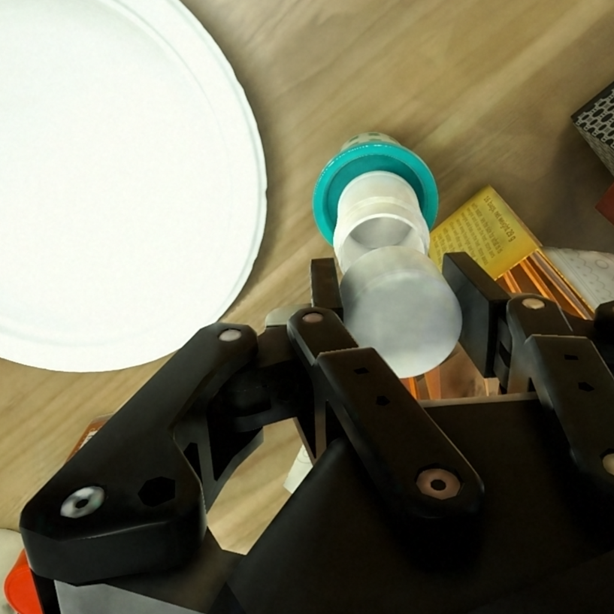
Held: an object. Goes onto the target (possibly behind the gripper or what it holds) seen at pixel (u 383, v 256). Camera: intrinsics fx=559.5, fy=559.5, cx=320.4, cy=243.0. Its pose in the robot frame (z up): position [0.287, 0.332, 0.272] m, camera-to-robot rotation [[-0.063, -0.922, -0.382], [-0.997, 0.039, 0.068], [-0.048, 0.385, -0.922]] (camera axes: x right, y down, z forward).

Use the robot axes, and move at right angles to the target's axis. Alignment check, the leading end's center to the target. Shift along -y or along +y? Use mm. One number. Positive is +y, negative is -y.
1.3
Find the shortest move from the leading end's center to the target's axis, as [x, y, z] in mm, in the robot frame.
[4.9, 1.3, 0.0]
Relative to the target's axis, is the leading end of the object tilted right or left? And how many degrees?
Left, 7°
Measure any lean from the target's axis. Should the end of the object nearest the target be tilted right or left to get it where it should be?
right
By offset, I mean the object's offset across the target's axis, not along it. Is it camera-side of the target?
No.
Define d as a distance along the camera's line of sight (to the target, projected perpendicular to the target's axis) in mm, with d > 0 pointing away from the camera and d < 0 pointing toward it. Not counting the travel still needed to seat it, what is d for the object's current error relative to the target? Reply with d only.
5.0
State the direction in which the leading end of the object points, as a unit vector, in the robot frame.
[-0.03, 0.12, -0.99]
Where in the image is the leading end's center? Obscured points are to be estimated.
[390, 296]
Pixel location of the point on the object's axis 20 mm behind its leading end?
[405, 329]
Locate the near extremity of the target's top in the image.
[377, 214]
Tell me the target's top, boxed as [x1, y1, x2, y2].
[337, 214, 428, 296]
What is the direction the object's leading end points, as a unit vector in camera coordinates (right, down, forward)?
[-0.07, -0.35, 0.93]
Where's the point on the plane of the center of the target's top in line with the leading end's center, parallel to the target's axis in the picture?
[387, 269]
